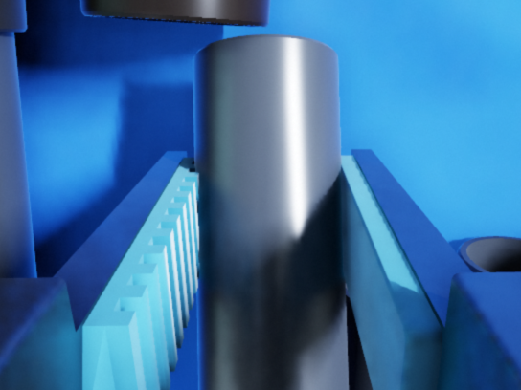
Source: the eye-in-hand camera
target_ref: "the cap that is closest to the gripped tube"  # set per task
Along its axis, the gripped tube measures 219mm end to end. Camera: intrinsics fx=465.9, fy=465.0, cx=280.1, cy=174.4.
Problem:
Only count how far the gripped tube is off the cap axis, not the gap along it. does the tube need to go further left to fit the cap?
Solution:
yes
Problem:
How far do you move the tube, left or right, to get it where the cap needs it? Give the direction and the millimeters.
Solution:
14.6 mm left
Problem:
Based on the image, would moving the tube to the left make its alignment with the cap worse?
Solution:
No
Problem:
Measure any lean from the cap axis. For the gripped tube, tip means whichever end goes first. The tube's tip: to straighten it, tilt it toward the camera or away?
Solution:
Toward, by 19°.
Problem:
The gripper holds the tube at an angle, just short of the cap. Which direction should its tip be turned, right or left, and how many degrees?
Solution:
Right, 2 degrees
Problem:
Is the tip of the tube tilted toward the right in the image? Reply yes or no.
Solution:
no
